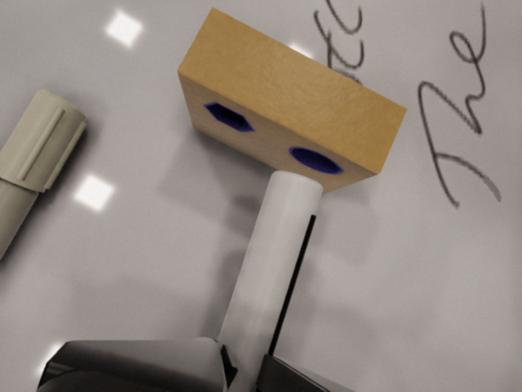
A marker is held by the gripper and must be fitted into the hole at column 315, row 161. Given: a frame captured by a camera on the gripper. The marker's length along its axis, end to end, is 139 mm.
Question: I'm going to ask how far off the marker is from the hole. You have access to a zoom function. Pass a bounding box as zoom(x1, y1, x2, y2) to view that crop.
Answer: zoom(110, 60, 430, 380)
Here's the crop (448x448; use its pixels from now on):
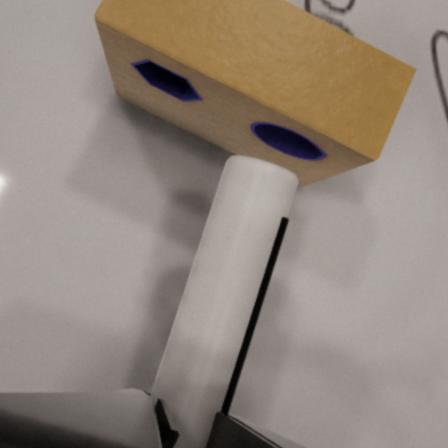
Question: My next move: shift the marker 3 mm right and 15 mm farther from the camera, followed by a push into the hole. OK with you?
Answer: No. Tilt the marker's tail end 7° left and 6° closer to the camera, pivoting on its leading end. Then make that move, and guide it straight in.
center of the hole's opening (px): (287, 142)
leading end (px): (264, 165)
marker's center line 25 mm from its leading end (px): (230, 270)
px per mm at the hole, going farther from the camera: 1.2
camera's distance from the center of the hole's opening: 12.3 cm
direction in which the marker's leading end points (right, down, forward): [0.31, -0.95, 0.05]
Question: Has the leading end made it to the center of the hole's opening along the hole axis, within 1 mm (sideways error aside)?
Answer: no
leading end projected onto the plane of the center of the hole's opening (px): (285, 119)
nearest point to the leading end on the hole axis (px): (269, 182)
